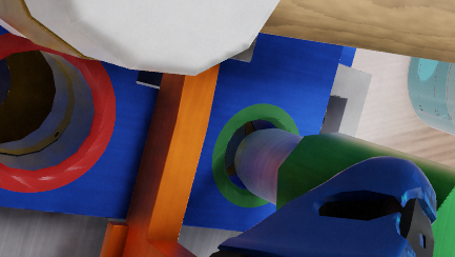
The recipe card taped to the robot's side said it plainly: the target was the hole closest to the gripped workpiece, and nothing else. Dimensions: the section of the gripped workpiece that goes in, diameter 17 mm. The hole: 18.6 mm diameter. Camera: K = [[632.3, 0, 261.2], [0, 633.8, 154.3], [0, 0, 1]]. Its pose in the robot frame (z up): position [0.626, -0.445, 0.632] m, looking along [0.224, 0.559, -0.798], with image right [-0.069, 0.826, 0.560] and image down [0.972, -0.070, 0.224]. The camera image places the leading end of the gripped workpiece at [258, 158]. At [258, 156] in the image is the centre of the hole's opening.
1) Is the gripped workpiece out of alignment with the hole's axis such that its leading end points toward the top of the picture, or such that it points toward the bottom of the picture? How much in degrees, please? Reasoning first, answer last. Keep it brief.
Leading end at [258, 158]
50 mm back along its center line: [406, 220]
If it were straight, that would be at [408, 219]
The difference has a component of 1.5 px toward the bottom of the picture
At about 5.41 px/mm, that's 1.5 / 5.41 = 0.3 mm
Its rear end leans asin(0.3 / 50) = 0° that way
So: 0°
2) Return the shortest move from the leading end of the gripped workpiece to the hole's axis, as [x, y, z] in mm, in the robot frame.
[0.3, 1.6, 0.0]
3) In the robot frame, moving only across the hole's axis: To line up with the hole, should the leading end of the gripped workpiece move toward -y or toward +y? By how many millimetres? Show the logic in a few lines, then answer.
Move toward the bottom of the picture ≈ -0.3 mm, along [0.92, -0.38, 0.00]
Move further from the camera ≈ 1.6 mm, along [0.38, 0.92, 0.00]
y: -0.3 × -0.38 + 1.6 × 0.92 = 1.6 mm
So: +y, 1.6 mm
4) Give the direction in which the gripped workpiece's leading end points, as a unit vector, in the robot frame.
[0.00, 0.01, -1.00]
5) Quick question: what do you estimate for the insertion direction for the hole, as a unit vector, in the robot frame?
[0.00, 0.00, -1.00]
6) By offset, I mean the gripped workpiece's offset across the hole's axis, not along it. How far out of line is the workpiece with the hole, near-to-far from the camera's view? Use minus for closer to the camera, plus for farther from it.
-1.6 mm
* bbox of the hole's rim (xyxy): [225, 118, 289, 193]
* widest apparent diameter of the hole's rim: 79 px
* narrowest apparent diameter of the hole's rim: 62 px
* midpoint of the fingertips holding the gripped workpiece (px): [445, 182]
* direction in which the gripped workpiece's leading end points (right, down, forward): [-0.55, -0.23, 0.80]
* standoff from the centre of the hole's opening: 2.5 mm
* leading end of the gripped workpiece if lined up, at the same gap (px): [263, 158]
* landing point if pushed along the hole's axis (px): [253, 155]
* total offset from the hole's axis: 1.6 mm
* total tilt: 1°
